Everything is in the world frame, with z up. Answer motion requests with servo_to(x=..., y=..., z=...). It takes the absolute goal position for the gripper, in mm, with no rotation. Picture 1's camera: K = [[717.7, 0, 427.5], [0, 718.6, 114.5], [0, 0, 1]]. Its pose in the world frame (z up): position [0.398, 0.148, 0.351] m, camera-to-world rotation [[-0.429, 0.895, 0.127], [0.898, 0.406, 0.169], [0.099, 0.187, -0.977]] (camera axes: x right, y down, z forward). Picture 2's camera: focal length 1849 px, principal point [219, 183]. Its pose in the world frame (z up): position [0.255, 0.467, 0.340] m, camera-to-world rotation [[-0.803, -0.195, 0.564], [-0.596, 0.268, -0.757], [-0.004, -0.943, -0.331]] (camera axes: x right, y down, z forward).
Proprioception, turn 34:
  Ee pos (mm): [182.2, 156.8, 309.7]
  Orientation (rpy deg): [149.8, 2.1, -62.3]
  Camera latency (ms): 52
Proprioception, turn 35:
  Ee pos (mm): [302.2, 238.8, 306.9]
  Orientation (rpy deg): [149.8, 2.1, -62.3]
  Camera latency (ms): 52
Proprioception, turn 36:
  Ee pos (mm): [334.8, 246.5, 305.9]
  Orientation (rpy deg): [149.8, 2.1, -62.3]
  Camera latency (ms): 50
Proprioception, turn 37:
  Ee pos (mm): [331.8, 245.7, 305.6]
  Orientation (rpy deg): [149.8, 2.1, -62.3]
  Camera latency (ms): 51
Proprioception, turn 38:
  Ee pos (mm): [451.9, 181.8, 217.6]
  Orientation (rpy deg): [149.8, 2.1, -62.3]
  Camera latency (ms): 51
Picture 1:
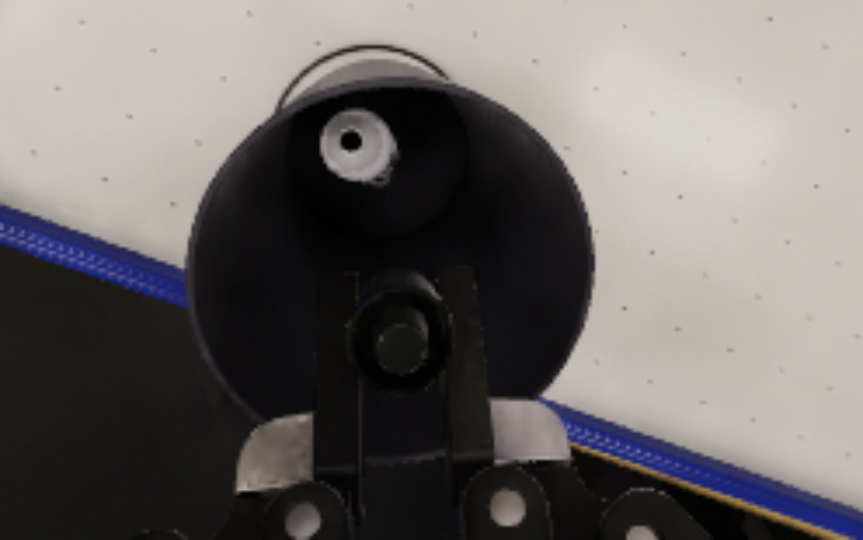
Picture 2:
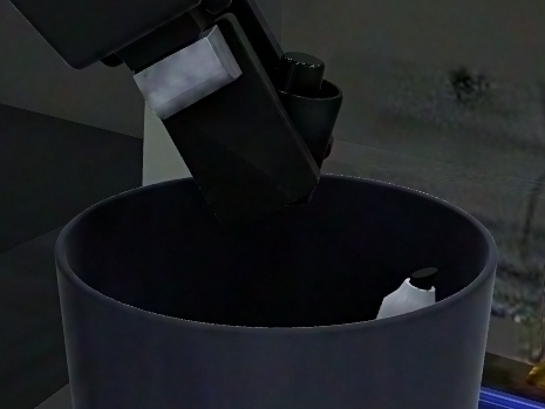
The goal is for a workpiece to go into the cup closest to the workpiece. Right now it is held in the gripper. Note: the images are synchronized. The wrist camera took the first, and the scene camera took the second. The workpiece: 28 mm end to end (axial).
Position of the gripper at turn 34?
[182.2, 156.8, 309.7]

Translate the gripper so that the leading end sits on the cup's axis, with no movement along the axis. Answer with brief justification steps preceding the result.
Now at [451.9, 181.8, 217.6]
Move by [-0.8, -0.3, 0.0]
x: 451.9 - 0.8 = 451.1
y: 181.8 - 0.3 = 181.5
z: 217.6 + 0.0 = 217.6
Answer: servo_to(x=451.1, y=181.5, z=217.6)

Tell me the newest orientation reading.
[149.8, 2.1, -62.3]
